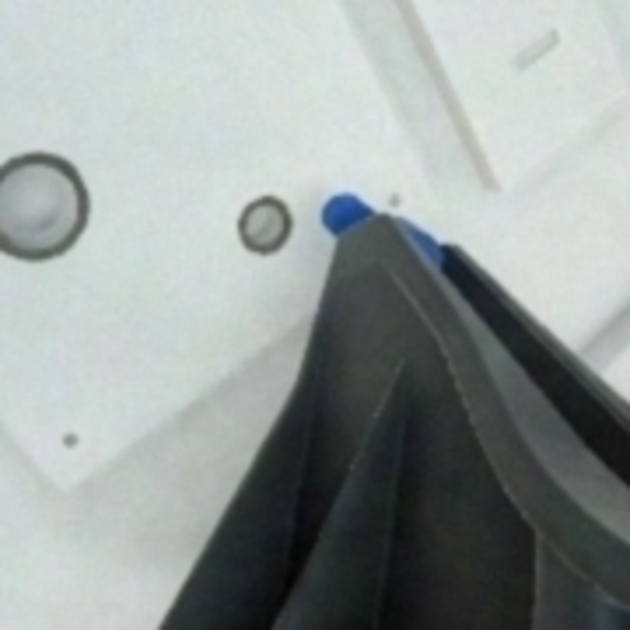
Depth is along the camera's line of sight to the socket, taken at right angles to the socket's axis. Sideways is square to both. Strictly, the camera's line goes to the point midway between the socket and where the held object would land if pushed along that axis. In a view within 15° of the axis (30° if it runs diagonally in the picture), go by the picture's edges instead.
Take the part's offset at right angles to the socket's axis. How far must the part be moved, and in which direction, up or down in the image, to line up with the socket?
9.8 mm down
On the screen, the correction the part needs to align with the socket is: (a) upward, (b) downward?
(b) downward
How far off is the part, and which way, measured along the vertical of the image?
9.8 mm toward the top
